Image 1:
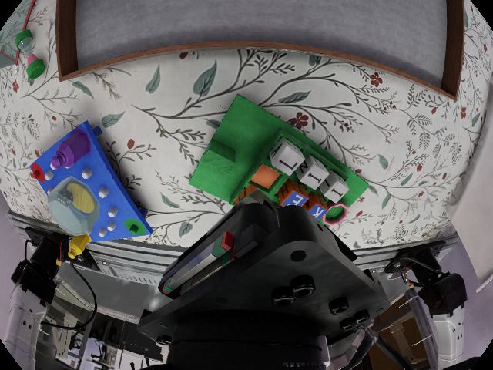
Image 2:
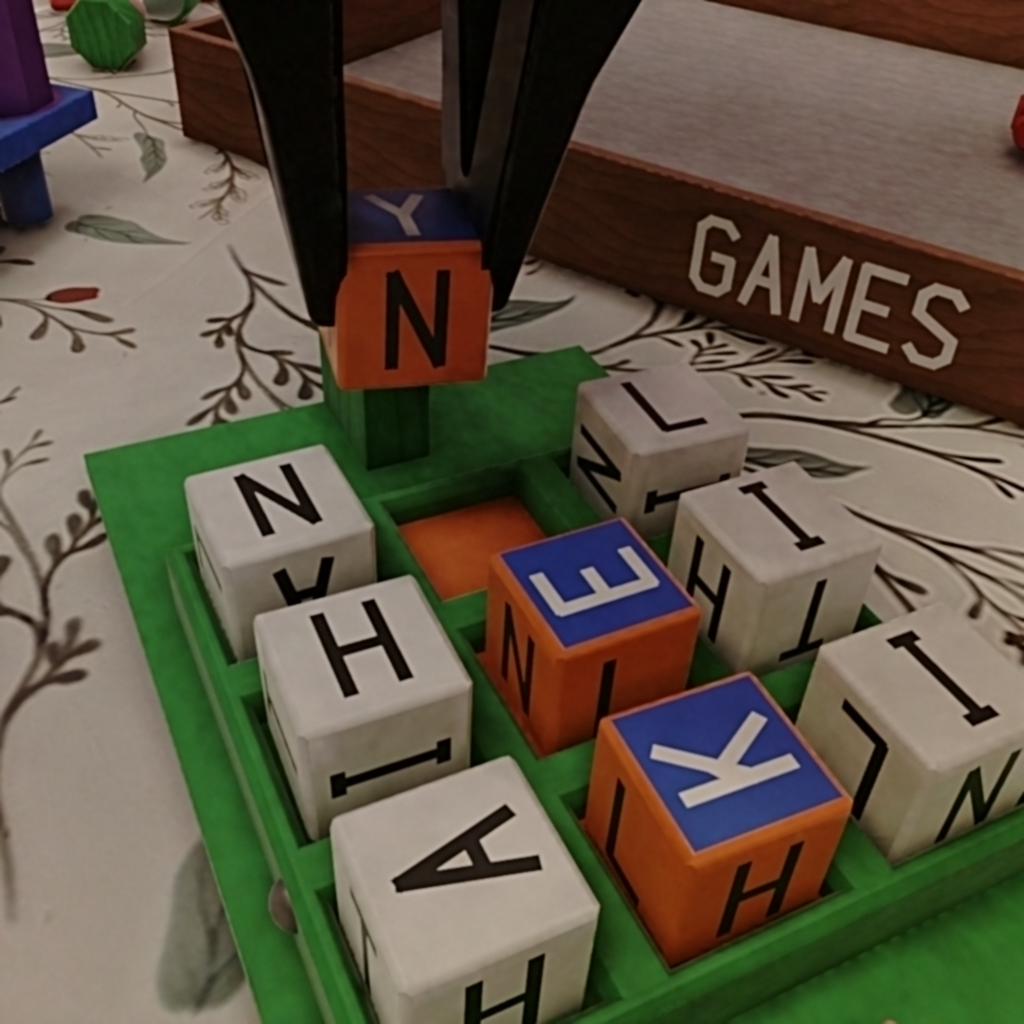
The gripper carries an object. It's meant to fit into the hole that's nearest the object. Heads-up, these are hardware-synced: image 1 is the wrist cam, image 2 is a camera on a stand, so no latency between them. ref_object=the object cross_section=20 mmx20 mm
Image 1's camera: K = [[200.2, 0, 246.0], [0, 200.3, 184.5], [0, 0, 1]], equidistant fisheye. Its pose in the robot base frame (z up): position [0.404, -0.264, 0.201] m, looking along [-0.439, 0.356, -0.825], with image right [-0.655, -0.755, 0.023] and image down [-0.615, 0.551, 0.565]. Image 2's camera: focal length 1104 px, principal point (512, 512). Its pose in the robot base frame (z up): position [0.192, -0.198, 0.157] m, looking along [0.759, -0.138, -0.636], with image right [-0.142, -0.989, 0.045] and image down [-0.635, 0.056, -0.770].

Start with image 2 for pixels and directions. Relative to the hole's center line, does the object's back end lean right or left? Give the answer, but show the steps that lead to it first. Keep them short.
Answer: Leading end at (399, 353)
20 mm back along its center line: (403, 214)
If it were straight, that would be at (396, 217)
The difference has a component of 6.5 px right
At about 7.89 px/mm, that's 6.5 / 7.89 = 0.8 mm
Its back end leans asin(0.8 / 20) = 2° that way, so its leading end points left
Final answer: right

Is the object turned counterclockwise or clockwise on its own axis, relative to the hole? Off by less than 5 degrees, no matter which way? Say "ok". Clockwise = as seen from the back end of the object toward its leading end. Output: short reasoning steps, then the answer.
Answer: Across its leading end, its midline runs from (326, 358) to (469, 349)
Matched to the hole, that would run from (329, 364) to (465, 343)
So it's rolled about 10° clockwise
Final answer: clockwise

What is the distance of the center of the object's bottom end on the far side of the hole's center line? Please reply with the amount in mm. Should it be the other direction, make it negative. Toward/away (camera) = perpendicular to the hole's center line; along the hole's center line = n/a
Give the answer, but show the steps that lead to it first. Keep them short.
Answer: Image 2: leading end at (399, 353), hole at (482, 527)
Image 1: leading end at (251, 198), hole at (265, 178)
Let g be the gap along the axis, d the offset away from image 2's camera, and s the offset to the right in image 2
s ≈ -12.1 mm
In image 2 it looks 23.7 mm out along the axis: 0.76 g + 0.65 d + 0.03 s = 23.7
In image 1 it looks 13.0 mm out along the axis: 0.55 g - 0.77 d - 0.33 s = 13.0
Solving: g = 25.9 mm, d = 6.8 mm
Final answer: 6.8

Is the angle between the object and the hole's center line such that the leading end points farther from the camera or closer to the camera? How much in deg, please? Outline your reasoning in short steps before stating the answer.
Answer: If it were straight, the object would be seen about 59° from end-on
It's seen about 62° from end-on
Its back end leans 62 - 59 = 3° farther from the camera, so its leading end points closer to the camera
Final answer: closer, 3 degrees

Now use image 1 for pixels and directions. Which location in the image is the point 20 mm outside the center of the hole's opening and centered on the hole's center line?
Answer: (268, 192)

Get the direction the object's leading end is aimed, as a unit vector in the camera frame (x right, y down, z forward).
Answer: [-0.02, -0.50, 0.86]

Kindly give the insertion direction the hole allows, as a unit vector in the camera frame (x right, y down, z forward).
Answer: [-0.02, -0.56, 0.82]

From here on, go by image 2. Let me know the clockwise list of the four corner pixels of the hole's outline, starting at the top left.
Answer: (380, 501), (518, 465), (589, 555), (441, 600)

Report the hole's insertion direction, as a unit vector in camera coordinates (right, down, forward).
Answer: [-0.05, 0.77, 0.64]

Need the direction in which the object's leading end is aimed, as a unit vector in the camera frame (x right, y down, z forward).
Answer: [-0.08, 0.81, 0.59]

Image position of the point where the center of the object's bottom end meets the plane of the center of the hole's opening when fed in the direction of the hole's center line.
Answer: (402, 498)

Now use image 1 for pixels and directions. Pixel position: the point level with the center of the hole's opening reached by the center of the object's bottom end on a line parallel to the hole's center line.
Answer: (250, 180)
